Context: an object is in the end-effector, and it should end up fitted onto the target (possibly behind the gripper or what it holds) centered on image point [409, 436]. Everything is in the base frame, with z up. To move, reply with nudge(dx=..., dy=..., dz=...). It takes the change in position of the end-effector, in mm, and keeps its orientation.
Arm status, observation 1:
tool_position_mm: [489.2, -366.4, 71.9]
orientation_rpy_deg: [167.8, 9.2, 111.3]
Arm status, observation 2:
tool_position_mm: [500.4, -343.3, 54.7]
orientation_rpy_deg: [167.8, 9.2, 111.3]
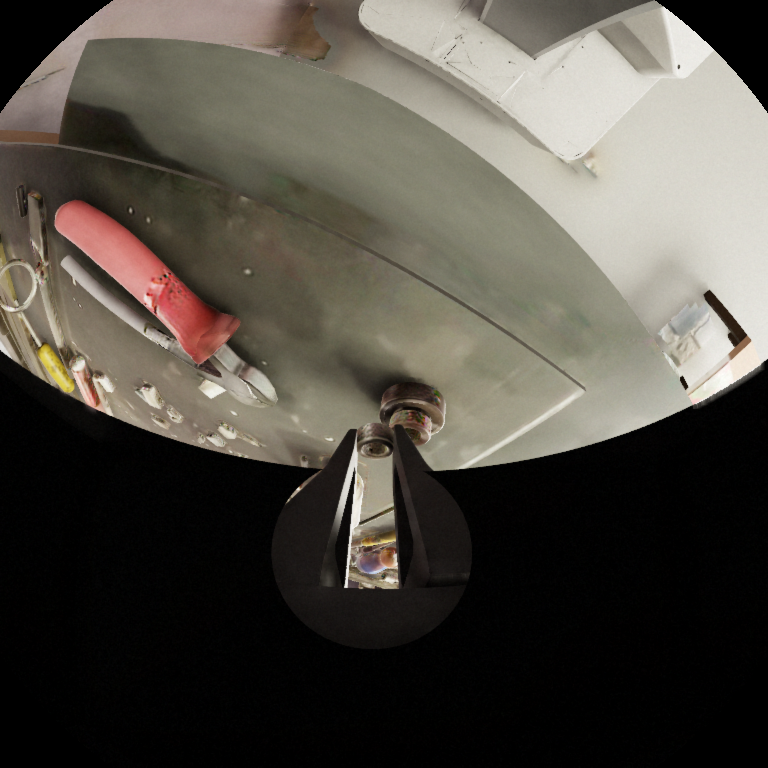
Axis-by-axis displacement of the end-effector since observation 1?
[11.2, 23.1, -17.2]
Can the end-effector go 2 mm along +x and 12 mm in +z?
nudge(dx=2.0, dy=0.0, dz=12.0)
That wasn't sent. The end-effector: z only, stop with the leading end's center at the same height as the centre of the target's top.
nudge(dx=0.0, dy=0.0, dz=-4.2)
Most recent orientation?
[167.8, 9.2, 111.3]
